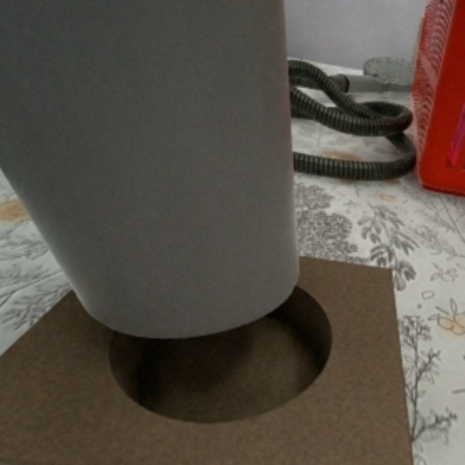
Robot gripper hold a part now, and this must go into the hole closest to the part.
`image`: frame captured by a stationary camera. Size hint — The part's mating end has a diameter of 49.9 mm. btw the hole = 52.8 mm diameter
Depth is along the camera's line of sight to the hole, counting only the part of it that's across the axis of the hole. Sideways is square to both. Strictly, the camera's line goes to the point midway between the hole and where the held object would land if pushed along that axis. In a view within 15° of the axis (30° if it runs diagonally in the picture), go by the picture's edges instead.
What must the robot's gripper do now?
Swing the part's top 2 degrees to the right and 9 degrees toward the viewer, pivoting on its lower end. Move the part 4 mm to the right and 12 mm toward the viewer. Then push it straight in.

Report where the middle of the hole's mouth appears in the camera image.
x=229, y=330

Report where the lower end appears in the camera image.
x=202, y=281

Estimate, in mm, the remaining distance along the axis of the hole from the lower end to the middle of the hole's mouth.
7 mm

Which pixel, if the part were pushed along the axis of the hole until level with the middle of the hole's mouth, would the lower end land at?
x=207, y=302
